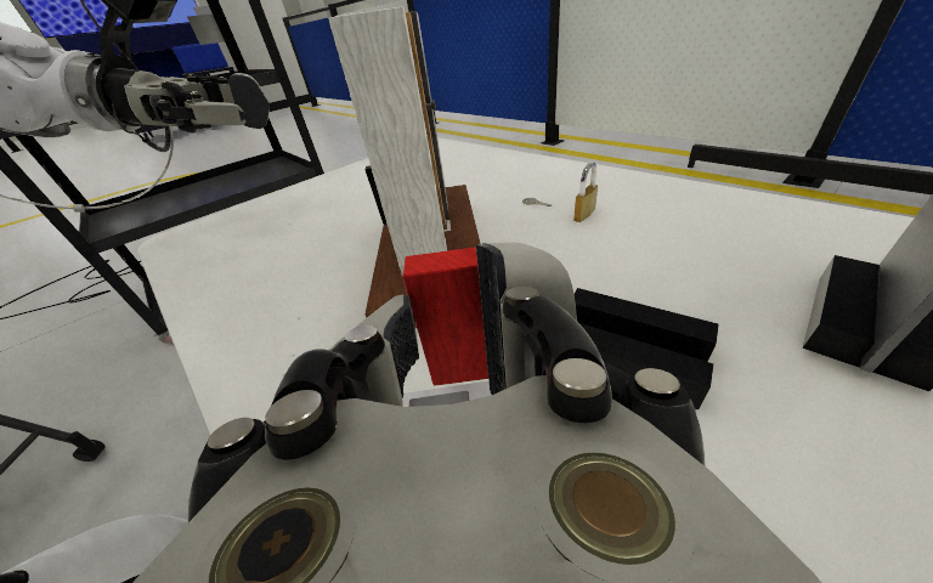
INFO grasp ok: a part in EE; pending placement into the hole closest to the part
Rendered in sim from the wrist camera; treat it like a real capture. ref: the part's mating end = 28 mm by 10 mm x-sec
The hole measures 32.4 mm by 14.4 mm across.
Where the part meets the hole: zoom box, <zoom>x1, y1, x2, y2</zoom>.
<zoom>330, 260, 580, 510</zoom>
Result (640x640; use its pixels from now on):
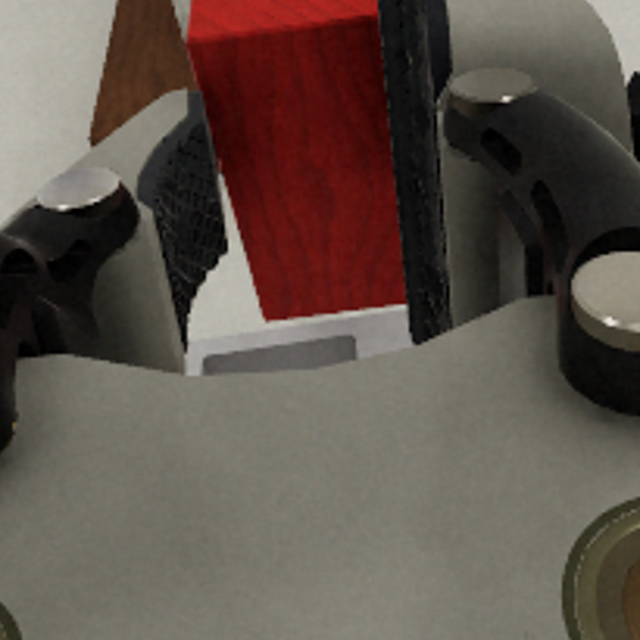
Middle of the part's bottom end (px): (337, 304)
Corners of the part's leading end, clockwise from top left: (264, 303), (408, 284), (412, 306), (263, 325)
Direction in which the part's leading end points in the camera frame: [0.11, 0.80, 0.60]
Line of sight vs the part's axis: 39 degrees
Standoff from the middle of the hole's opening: 20 mm
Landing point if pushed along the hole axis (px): (349, 364)
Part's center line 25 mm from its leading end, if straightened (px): (319, 214)

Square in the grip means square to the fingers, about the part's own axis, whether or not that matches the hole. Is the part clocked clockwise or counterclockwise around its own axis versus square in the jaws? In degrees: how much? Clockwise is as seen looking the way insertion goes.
Clockwise, 1 degree

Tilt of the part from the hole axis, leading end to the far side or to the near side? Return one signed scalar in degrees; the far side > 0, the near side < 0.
-1
